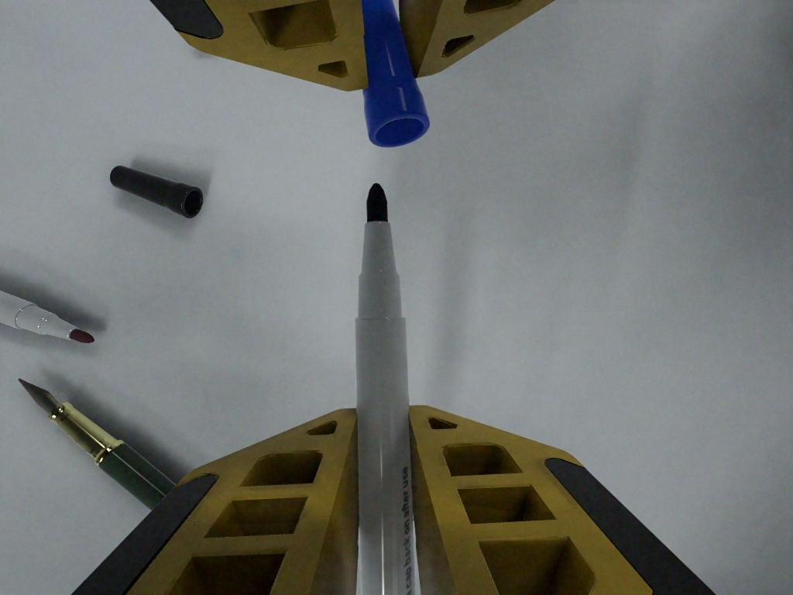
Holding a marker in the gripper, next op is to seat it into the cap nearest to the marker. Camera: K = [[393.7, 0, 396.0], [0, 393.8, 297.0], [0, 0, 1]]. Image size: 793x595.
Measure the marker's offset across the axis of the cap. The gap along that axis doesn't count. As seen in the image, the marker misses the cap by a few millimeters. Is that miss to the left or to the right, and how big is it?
To the left, 7.4 mm

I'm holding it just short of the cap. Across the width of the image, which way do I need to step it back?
To the right.

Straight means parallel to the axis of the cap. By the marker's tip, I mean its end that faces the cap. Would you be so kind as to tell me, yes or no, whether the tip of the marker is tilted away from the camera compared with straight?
No

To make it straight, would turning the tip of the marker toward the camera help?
No

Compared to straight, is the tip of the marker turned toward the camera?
Yes

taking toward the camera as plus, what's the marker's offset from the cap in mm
+1.1 mm

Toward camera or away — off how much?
1.1 mm toward the camera.

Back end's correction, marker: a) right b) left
a

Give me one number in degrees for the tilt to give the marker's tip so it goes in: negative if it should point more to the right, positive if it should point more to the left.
+11.1°
